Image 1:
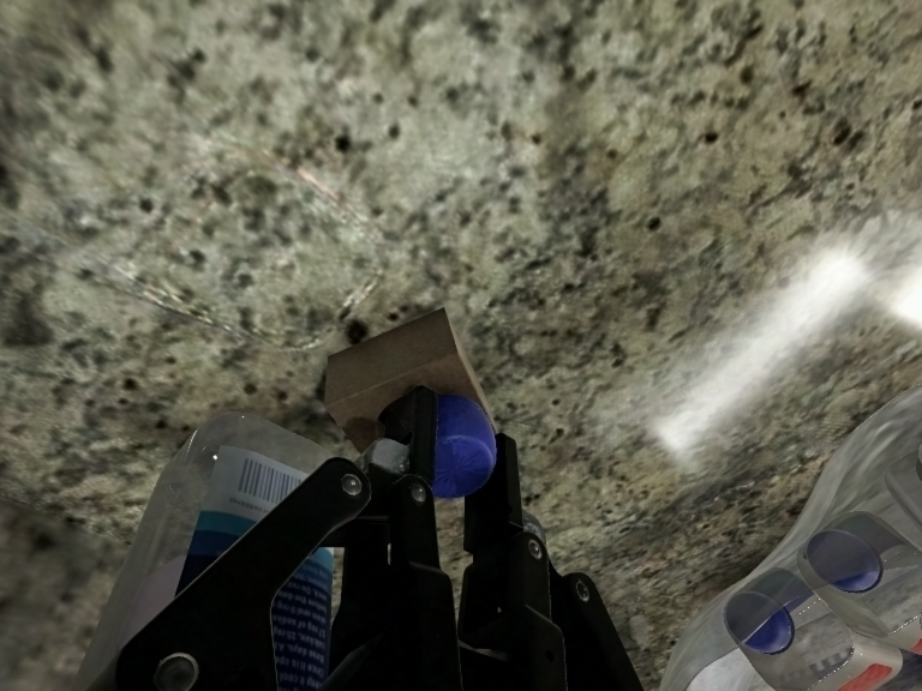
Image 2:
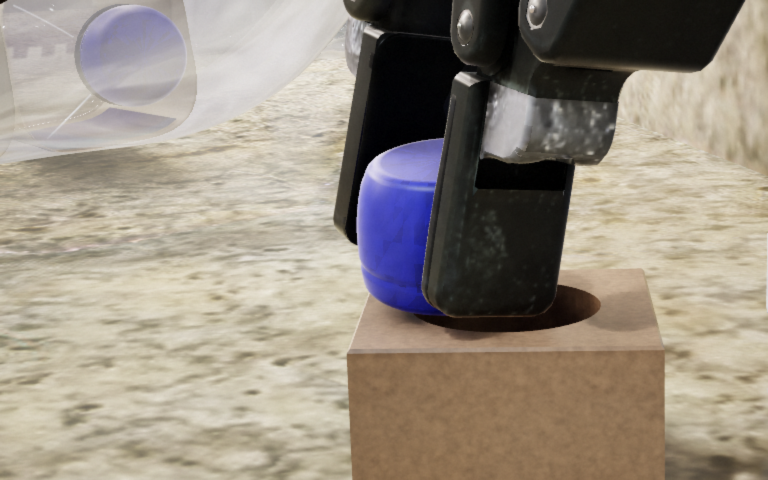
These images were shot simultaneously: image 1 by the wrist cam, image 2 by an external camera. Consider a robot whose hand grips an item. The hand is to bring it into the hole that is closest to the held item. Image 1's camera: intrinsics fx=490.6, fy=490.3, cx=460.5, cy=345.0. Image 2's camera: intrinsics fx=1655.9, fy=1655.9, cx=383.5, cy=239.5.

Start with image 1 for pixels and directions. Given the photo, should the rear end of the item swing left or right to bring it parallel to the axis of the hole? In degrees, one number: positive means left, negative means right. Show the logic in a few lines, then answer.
Leading end at (446, 427)
20 mm back along its center line: (453, 462)
If it were straight, that would be at (455, 469)
The difference has a component of 1.0 px left
At about 3.05 px/mm, that's 1.0 / 3.05 = 0.3 mm
Its rear end leans asin(0.3 / 20) = 1° that way, so its leading end points right
So: -1
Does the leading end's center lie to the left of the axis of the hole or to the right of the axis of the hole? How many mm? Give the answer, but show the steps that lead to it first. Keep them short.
Leading end at (446, 427), hole at (419, 426)
Gap along the axis ≈ 3.2 mm
Pushed straight in, it lands at (444, 421)
Its miss has a component of 25.6 px right
Scale that way ≈ 2.73 px/mm
Offset = 25.6 / 2.73 = 9.4 mm
So: right, 9.4 mm
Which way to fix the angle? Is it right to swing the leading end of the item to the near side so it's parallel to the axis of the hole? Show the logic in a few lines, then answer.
Leading end at (446, 427)
20 mm back along its center line: (453, 462)
If it were straight, that would be at (455, 469)
The difference has a component of 6.3 px to the near side
At about 2.07 px/mm, that's 6.3 / 2.07 = 3.0 mm
Its rear end leans asin(3.0 / 20) = 9° that way, so its leading end points to the far side
So: yes
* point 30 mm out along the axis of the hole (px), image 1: (430, 491)
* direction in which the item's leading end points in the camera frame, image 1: [-0.15, -0.42, 0.89]
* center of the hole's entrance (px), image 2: (505, 305)
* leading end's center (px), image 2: (452, 284)
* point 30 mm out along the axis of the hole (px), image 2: (501, 131)
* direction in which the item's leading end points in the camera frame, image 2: [0.07, 0.93, 0.37]
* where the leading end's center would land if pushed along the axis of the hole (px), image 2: (452, 302)
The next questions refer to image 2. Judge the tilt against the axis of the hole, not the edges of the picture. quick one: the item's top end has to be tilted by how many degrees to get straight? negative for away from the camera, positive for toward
-9°
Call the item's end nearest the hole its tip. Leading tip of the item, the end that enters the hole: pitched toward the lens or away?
Away
